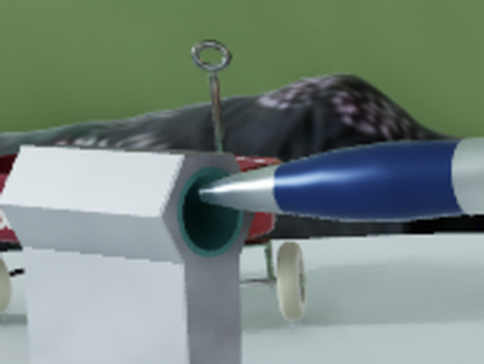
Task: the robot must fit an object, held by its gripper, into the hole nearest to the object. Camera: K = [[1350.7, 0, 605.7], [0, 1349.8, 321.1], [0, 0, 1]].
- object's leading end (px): [203, 194]
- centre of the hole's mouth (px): [211, 212]
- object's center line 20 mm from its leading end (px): [316, 186]
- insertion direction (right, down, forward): [-0.88, -0.10, 0.47]
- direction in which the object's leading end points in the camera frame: [-0.94, 0.02, 0.35]
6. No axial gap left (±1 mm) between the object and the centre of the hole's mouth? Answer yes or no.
yes
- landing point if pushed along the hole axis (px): [201, 193]
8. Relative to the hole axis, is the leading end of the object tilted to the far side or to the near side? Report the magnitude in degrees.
near side, 7.4°
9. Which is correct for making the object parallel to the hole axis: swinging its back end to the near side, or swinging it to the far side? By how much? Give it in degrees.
near side, 7.4°
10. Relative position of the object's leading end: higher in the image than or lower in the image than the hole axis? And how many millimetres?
higher, 2.7 mm
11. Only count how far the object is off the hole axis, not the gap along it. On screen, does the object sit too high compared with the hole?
Yes
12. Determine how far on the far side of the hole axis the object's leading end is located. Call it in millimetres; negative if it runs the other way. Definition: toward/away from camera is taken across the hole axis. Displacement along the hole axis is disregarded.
-2.3
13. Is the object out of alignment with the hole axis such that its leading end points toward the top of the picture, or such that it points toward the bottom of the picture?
down
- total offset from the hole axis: 3.6 mm
